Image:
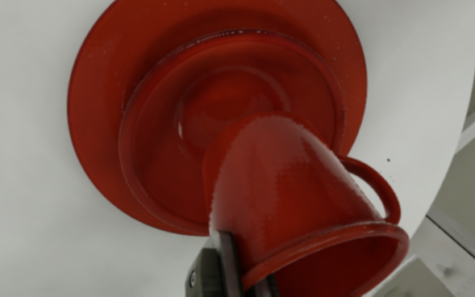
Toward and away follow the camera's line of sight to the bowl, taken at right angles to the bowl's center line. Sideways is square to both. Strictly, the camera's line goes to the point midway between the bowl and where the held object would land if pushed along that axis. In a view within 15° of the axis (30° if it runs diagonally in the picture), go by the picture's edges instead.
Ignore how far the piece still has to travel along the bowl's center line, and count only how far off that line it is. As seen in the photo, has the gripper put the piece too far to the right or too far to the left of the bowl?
It has put it too far to the right.
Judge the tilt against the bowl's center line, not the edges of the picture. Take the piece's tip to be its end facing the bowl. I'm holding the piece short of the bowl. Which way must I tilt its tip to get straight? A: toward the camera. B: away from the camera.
B
